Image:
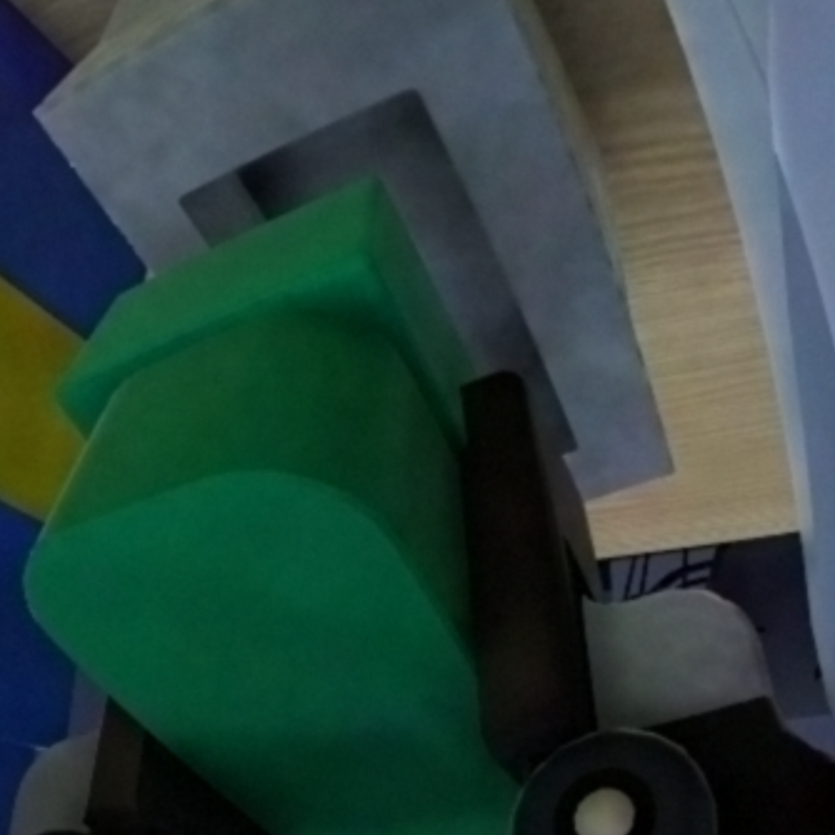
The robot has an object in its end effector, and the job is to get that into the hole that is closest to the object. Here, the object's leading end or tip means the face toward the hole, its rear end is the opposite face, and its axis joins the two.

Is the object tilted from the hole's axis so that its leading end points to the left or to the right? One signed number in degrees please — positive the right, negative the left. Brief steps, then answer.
Leading end at [373, 466]
30 mm back along its center line: [355, 677]
If it were straight, that would be at [372, 699]
The difference has a component of 15.3 px to the left
At about 11.04 px/mm, that's 15.3 / 11.04 = 1.4 mm
Its rear end leans asin(1.4 / 30) = 3° that way, so its leading end points to the right
Final answer: 3
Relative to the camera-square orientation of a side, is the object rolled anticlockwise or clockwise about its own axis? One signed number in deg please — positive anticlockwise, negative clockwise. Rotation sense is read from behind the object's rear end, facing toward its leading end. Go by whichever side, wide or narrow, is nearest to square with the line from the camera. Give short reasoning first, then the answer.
Across its leading end, its midline runs from [259, 505] to [500, 423]
Square to the camera, that would run from [241, 455] to [506, 477]
So it's rolled about 29° anticlockwise
Final answer: 29
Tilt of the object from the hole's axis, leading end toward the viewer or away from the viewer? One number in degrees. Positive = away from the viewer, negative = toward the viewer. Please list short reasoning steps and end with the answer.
If it were straight, the object would be seen about 46° from end-on
It's seen about 39° from end-on
Its rear end leans 46 - 39 = 7° toward the viewer, so its leading end points away from the viewer
Final answer: 7
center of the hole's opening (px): [403, 336]
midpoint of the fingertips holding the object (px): [364, 497]
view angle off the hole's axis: 37 degrees
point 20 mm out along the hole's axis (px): [407, 435]
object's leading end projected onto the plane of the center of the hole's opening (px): [374, 336]
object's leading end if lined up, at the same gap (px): [408, 466]
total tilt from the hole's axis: 8 degrees
